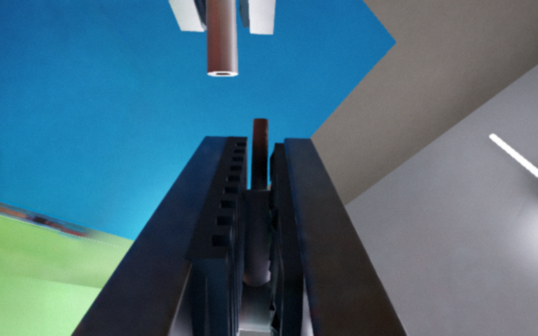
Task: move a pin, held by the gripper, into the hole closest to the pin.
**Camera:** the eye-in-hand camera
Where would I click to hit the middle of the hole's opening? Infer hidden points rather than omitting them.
(222, 73)
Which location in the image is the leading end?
(260, 118)
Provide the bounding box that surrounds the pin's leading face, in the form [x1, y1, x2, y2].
[253, 116, 268, 119]
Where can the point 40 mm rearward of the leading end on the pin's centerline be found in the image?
(255, 313)
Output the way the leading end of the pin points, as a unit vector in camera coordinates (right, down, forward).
[0.03, -1.00, 0.03]
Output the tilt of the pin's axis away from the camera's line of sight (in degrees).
79.6°
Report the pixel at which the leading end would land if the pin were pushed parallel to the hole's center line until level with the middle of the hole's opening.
(262, 73)
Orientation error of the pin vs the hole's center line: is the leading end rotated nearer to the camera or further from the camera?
further
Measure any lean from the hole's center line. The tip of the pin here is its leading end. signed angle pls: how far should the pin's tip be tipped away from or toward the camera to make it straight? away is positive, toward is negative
-6.4°
